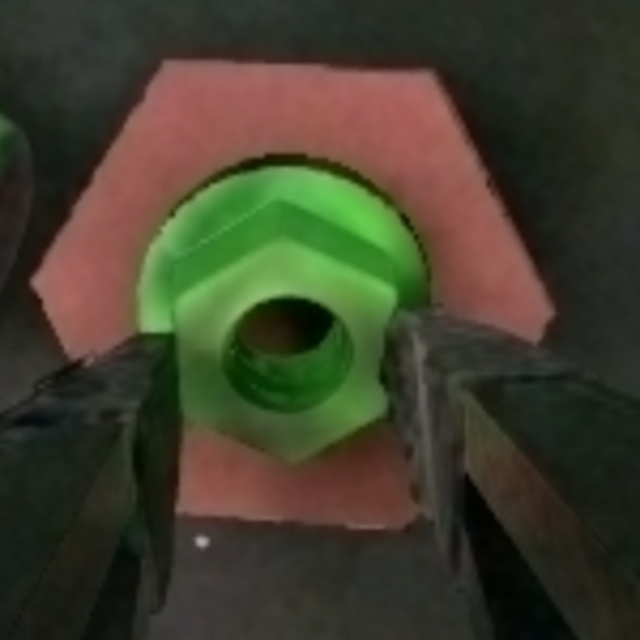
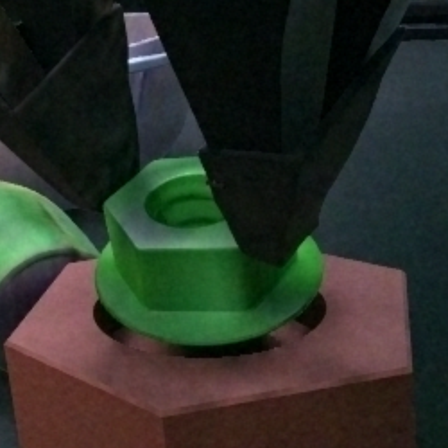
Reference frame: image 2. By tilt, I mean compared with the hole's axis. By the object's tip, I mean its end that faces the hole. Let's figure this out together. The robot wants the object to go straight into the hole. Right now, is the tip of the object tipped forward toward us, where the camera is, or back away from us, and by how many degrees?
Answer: Back away from us, 17 degrees.

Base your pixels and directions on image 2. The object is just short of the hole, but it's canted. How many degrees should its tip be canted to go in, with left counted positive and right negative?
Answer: +2°
